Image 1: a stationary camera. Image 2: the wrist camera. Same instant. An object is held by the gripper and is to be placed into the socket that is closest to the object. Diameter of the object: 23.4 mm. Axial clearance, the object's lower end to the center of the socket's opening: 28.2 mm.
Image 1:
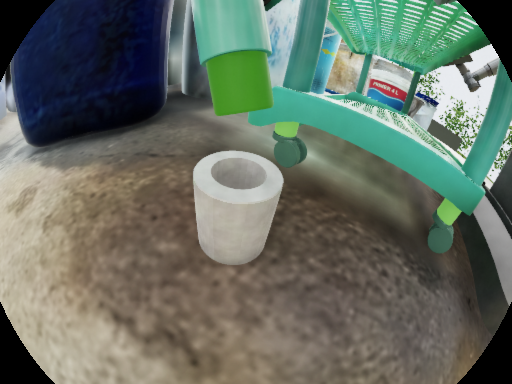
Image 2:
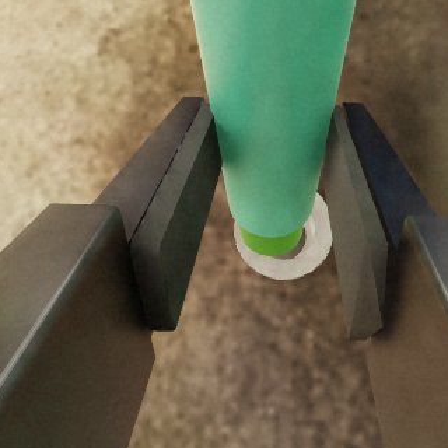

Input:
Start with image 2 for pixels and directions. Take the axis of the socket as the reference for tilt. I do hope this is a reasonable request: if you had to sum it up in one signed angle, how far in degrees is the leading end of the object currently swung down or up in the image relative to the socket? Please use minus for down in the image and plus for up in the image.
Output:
-20°
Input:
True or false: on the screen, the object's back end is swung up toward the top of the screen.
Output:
True
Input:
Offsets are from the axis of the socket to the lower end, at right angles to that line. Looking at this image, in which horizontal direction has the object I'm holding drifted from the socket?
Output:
To the left.
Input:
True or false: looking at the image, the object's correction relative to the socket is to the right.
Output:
True
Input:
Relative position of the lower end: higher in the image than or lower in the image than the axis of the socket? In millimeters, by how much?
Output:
lower, 2.4 mm
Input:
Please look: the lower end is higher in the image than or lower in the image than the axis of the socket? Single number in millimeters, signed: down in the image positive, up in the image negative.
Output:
2.4
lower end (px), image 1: [244, 110]
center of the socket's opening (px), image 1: [239, 171]
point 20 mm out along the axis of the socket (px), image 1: [244, 127]
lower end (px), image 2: [271, 227]
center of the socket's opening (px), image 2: [284, 228]
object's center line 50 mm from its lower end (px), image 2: [272, 121]
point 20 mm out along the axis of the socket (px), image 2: [286, 222]
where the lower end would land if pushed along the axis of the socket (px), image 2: [271, 234]
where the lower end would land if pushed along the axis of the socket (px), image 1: [236, 178]
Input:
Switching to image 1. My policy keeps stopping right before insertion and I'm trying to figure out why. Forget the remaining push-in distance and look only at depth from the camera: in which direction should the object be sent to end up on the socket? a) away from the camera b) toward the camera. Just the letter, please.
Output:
a
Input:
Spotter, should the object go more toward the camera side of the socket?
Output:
No
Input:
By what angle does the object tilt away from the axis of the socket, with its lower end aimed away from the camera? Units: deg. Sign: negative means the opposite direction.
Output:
-12
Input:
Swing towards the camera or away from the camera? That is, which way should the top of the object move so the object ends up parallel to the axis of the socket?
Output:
towards
